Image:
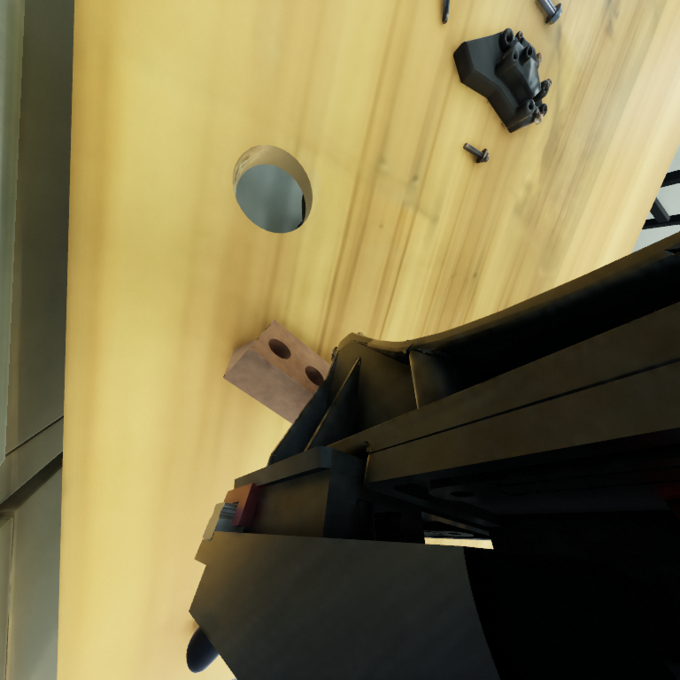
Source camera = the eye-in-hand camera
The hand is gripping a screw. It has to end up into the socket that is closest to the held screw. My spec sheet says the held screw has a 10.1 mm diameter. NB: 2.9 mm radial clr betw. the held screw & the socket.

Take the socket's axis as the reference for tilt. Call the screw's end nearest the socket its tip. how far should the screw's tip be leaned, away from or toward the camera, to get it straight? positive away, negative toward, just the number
-14°
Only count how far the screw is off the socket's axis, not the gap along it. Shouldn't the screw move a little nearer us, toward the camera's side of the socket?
Yes
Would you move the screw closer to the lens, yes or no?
Yes
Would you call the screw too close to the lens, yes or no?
No
